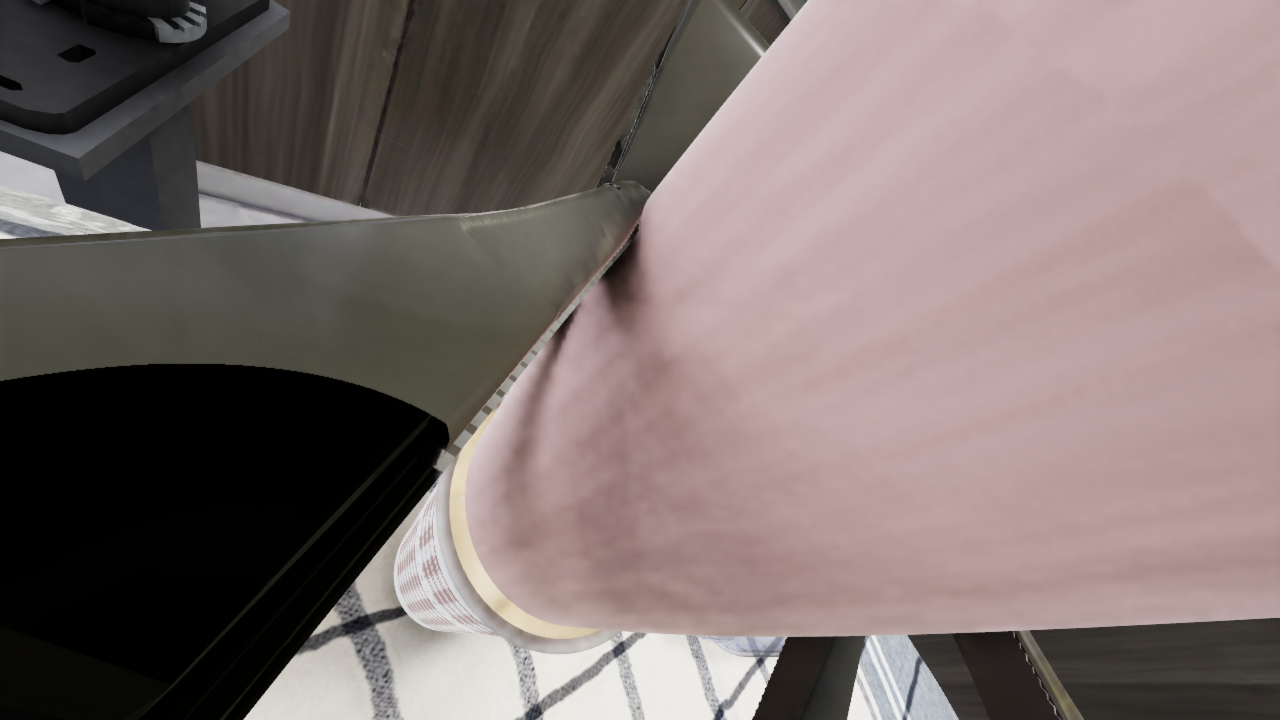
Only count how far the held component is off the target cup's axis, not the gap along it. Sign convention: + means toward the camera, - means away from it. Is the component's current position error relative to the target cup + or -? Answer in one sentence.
The error is +.
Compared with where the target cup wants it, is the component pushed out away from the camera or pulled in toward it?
Pulled in
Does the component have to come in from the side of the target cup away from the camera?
No
